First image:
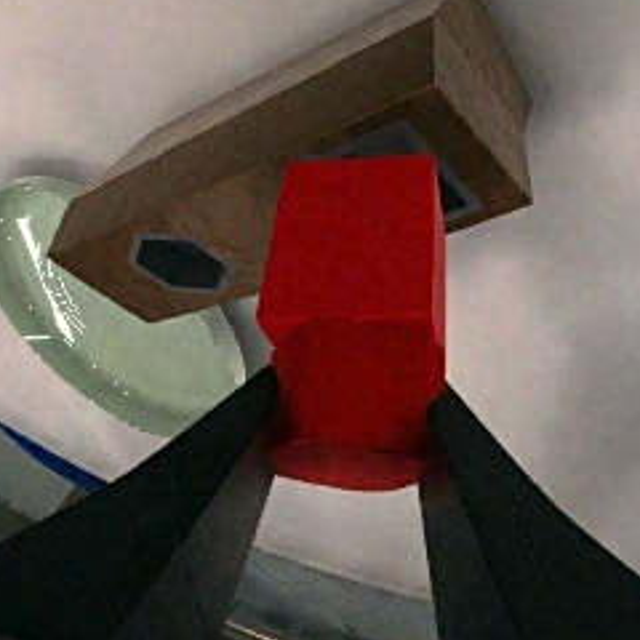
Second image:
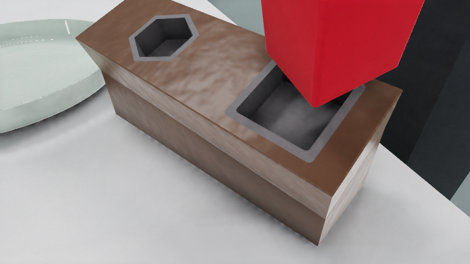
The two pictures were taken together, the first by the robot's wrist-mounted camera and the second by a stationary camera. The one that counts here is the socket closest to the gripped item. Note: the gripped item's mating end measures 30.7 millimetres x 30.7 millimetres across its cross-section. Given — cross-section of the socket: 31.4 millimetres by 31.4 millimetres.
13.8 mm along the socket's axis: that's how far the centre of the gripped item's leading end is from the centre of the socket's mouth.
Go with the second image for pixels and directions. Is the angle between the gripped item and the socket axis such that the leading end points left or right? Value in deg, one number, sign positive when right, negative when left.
0
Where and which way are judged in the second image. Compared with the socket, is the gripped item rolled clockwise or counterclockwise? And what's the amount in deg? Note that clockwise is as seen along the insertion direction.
clockwise, 25°
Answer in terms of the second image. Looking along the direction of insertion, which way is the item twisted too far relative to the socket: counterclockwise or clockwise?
clockwise
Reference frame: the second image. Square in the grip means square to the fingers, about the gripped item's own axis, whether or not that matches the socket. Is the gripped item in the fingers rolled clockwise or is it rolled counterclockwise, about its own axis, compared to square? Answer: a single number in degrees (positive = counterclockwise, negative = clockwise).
12
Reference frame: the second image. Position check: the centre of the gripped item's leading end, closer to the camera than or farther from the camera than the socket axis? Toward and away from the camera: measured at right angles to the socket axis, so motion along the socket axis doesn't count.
farther
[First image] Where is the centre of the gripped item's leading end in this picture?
(369, 204)
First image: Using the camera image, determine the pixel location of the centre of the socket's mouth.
(381, 192)
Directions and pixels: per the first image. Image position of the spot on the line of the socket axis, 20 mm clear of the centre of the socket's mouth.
(376, 260)
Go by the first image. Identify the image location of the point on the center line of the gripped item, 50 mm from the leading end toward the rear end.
(350, 423)
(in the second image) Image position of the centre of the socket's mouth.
(293, 99)
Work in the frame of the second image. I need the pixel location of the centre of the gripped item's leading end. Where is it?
(327, 57)
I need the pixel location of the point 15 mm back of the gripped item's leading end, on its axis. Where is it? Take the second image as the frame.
(332, 19)
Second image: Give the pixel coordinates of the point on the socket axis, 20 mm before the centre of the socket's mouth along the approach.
(292, 60)
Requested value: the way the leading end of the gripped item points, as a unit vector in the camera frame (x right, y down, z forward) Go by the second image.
[0.18, 0.52, 0.83]
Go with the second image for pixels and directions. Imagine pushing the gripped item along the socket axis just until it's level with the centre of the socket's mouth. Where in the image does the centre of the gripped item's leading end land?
(324, 85)
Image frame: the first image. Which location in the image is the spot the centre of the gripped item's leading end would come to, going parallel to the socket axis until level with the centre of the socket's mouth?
(373, 157)
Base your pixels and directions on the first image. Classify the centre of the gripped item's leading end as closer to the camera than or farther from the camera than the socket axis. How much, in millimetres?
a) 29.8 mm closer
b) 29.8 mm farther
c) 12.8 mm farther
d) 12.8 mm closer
d
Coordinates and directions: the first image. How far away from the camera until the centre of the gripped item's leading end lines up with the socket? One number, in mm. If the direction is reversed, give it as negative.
12.8
